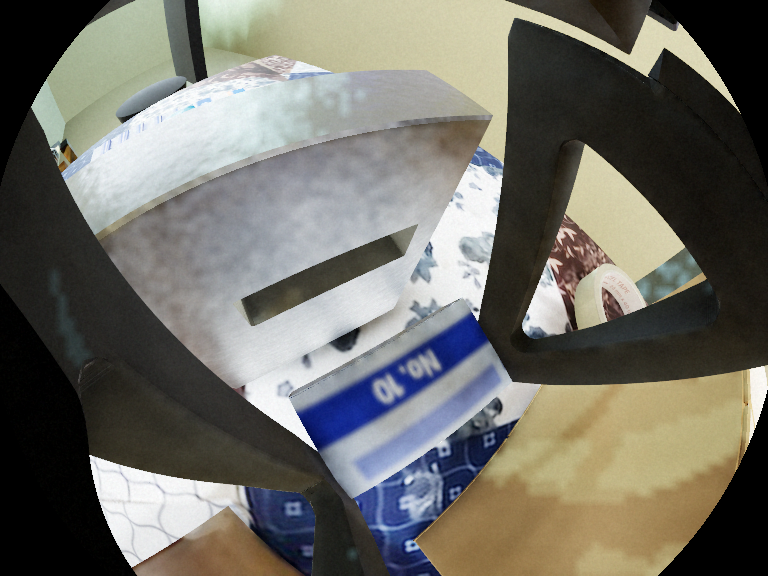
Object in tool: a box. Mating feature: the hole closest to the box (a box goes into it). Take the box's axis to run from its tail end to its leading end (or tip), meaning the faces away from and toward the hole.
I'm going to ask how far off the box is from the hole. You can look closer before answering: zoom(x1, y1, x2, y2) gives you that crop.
zoom(150, 140, 550, 540)
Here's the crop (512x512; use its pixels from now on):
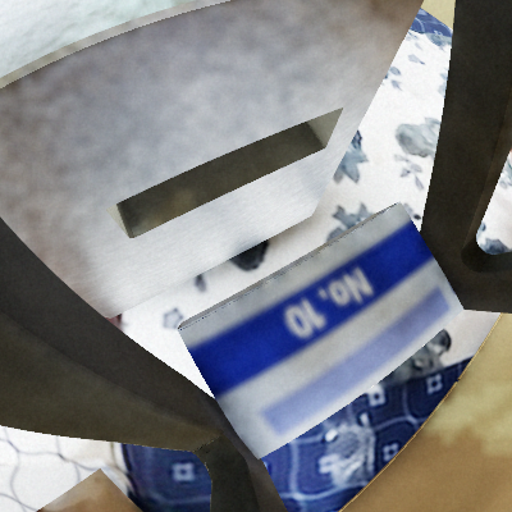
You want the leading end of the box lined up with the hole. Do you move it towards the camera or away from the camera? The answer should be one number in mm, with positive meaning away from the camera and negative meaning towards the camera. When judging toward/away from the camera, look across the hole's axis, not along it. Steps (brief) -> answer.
Leading end at (291, 263), hole at (234, 172)
Gap along the axis ≈ 23.9 mm
Pushed straight in, it lands at (233, 166)
Its miss has a component of 5.4 px towards the camera
Scale that way ≈ 2.0 px/mm
Offset = 5.4 / 2.0 = 2.7 mm
So: 2.7
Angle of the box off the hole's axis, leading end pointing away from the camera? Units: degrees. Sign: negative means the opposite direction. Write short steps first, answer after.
If it were straight, the box would be seen about 82° from end-on
It's seen about 93° from end-on
Its tail end leans 93 - 82 = 11° away from the camera, so its leading end points towards the camera
So: -11
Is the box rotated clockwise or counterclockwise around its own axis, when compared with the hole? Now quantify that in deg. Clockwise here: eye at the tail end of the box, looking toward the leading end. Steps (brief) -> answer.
Across its leading end, its midline runs from (178, 325) to (386, 207)
Matched to the hole, that would run from (178, 325) to (385, 207)
So it's rolled about 1° counterclockwise
So: counterclockwise, 1°
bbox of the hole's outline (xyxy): [105, 105, 344, 239]
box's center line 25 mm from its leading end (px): (353, 368)
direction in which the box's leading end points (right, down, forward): [-0.49, -0.86, 0.12]
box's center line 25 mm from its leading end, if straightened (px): (361, 372)
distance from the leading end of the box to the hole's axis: 2.7 mm
